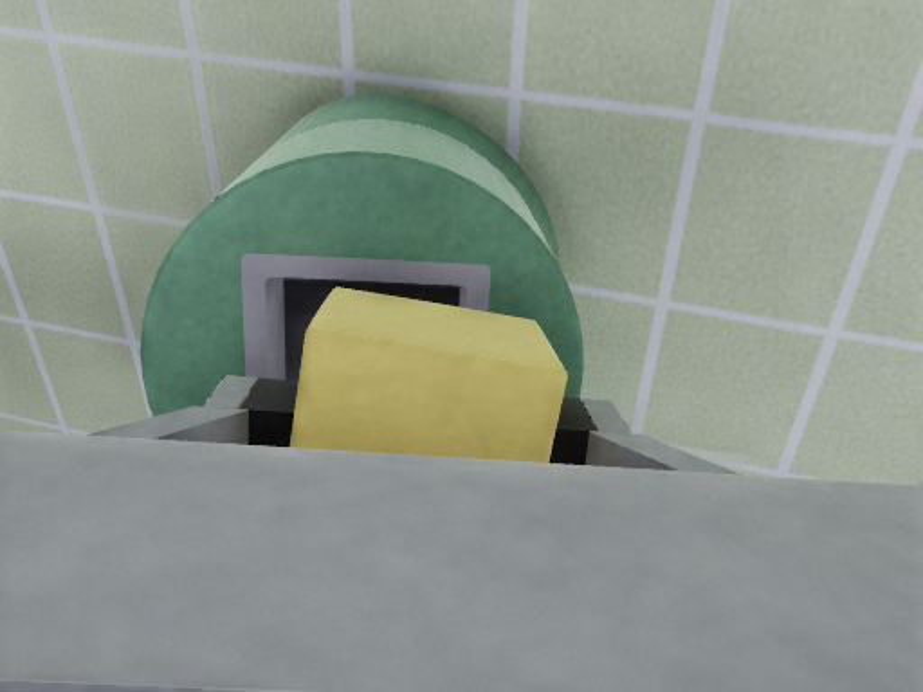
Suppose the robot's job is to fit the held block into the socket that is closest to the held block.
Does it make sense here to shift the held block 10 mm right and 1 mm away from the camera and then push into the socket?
Not yet. That move goes the wrong way. Tilt the held block's rear end 9° away from the camera, pivoting on its leading end. Roll it 7° counterclockwise, as seen from its rear end. Shift the held block 10 mm left and 1 mm away from the camera. Then slide it straight in.
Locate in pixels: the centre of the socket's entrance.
(364, 375)
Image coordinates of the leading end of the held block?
(418, 402)
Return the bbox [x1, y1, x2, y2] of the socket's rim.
[265, 276, 467, 464]
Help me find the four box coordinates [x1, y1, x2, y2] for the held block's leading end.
[302, 284, 537, 512]
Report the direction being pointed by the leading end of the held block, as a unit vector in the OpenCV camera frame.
[-0.06, -0.22, 0.97]
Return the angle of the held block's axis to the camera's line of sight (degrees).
17°
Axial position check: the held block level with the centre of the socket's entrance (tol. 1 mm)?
No
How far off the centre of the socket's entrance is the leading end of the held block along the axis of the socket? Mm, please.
13 mm
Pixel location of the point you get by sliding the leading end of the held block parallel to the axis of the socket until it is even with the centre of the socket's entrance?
(418, 372)
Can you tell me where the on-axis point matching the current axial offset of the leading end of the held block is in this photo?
(360, 405)
